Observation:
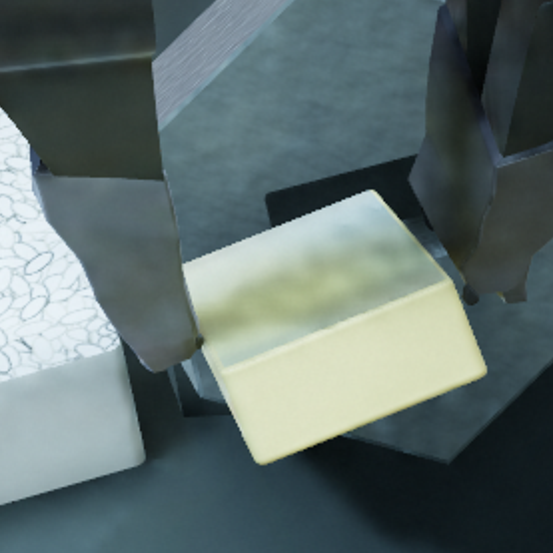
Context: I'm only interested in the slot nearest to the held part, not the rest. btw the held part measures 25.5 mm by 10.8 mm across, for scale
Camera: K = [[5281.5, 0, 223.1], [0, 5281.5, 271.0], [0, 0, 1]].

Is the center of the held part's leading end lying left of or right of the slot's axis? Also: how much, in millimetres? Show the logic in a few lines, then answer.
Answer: Leading end at [288, 270], slot at [387, 216]
Gap along the axis ≈ 11.4 mm
Pushed straight in, it lands at [278, 258]
Its miss has a component of 108.8 px left
Scale that way ≈ 8.41 px/mm
Offset = 108.8 / 8.41 = 12.9 mm
So: 12.9 mm left
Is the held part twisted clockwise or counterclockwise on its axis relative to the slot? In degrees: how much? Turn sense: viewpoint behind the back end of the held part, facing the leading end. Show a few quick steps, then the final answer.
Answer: Across its leading end, its midline runs from [186, 311] to [390, 230]
Matched to the slot, that would run from [182, 298] to [394, 243]
So it's rolled about 7° counterclockwise
So: 7° counterclockwise
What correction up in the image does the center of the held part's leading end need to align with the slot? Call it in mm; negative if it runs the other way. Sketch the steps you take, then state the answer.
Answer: Leading end at [288, 270], slot at [387, 216]
Gap along the axis ≈ 11.4 mm
Pushed straight in, it lands at [278, 258]
Its miss has a component of 40.5 px down in the image
Scale that way ≈ 8.39 px/mm
Offset = 40.5 / 8.39 = 4.8 mm
So: 4.8
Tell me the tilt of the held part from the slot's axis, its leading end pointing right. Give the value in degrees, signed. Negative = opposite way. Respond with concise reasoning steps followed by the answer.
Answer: Leading end at [288, 270]
50 mm back along its center line: [330, 334]
If it were straight, that would be at [337, 332]
The difference has a component of 6.9 px left
At about 9.32 px/mm, that's 6.9 / 9.32 = 0.7 mm
Its back end leans asin(0.7 / 50) = 1° that way, so its leading end points right
So: 1
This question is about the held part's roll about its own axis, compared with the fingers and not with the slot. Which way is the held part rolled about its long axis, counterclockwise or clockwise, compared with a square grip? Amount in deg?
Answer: 14° counterclockwise
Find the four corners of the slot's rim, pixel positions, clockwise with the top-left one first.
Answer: [263, 194], [486, 136], [511, 238], [288, 296]
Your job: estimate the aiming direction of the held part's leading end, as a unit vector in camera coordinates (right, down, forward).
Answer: [-0.08, -0.14, 0.99]
